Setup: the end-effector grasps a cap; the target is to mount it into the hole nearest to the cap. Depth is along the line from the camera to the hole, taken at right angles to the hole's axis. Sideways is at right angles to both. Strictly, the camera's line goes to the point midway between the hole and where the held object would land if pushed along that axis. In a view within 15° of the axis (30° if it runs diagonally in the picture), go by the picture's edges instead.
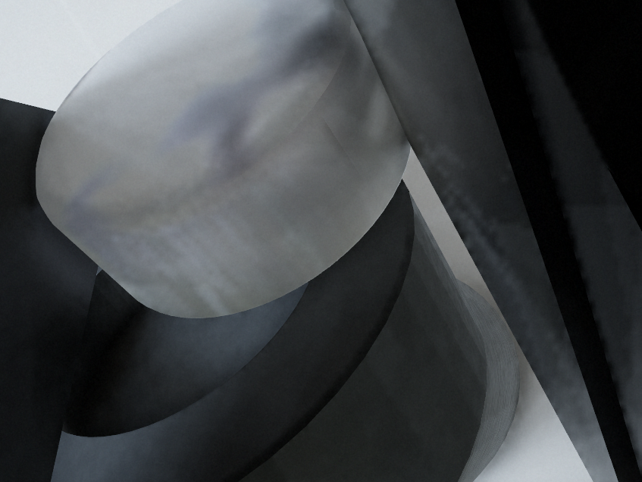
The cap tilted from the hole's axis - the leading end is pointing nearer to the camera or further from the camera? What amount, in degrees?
9.7° further
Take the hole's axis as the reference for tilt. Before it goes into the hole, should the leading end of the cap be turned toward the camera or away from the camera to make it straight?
toward
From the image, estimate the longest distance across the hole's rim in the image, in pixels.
335
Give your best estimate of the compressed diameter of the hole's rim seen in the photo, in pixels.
165
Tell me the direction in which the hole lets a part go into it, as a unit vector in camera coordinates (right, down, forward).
[0.49, 0.74, 0.45]
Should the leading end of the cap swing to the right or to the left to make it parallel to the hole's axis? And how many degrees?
3.5° left
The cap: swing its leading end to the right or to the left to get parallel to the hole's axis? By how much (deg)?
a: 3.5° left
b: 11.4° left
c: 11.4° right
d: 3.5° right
a
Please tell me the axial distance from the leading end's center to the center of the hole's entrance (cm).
1.3
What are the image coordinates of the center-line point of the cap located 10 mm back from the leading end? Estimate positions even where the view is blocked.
(213,124)
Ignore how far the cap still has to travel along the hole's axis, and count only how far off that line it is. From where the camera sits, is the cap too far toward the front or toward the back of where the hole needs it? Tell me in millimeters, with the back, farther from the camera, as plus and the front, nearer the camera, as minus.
-11 mm
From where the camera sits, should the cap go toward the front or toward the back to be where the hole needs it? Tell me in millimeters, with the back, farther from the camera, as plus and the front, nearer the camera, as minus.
+11 mm
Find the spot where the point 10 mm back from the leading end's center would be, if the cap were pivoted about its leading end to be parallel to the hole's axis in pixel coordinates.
(213,117)
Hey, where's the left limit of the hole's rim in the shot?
(35,398)
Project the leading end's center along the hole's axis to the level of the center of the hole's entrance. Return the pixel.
(301,252)
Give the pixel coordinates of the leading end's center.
(254,180)
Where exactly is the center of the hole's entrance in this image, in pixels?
(172,297)
